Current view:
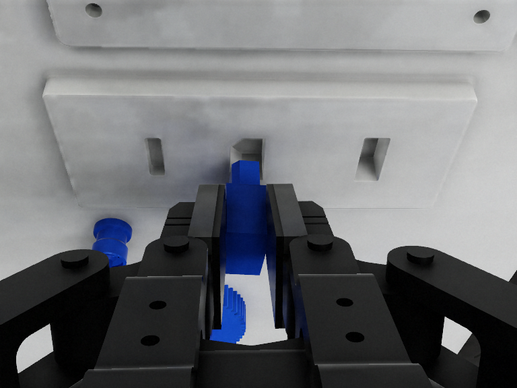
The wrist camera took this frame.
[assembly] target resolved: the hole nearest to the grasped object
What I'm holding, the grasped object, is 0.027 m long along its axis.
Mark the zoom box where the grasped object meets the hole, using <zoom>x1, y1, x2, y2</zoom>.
<zoom>140, 70, 350, 280</zoom>
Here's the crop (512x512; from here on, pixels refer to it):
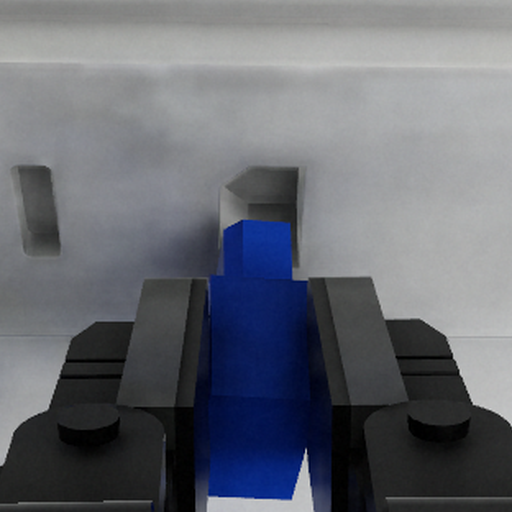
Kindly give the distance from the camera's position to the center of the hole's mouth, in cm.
18.1 cm
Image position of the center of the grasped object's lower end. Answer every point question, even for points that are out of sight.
x=249, y=264
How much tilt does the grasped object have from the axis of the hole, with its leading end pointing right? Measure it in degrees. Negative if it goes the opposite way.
-1
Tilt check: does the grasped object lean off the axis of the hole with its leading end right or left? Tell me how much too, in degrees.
left, 1 deg
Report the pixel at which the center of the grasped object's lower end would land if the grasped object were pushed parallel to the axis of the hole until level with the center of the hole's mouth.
x=249, y=239
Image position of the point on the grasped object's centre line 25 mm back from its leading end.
x=252, y=437
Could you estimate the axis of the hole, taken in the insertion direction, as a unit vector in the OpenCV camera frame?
[-0.02, -0.79, 0.62]
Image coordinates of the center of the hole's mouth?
x=261, y=219
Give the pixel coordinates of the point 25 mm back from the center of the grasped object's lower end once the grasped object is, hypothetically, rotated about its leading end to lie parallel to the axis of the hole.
x=250, y=436
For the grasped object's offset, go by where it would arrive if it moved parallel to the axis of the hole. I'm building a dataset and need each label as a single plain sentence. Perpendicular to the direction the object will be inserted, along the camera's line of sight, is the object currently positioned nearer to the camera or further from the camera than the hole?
It is positioned further from the camera.
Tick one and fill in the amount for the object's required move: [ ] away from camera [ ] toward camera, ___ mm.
Toward camera, 3.7 mm
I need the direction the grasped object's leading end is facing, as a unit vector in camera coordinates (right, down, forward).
[-0.03, -0.79, 0.61]
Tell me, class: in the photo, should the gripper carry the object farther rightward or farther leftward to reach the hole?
It should carry it farther rightward.
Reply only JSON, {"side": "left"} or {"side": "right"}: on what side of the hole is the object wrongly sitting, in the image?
{"side": "left"}
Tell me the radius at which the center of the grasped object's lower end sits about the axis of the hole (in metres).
0.0040 m
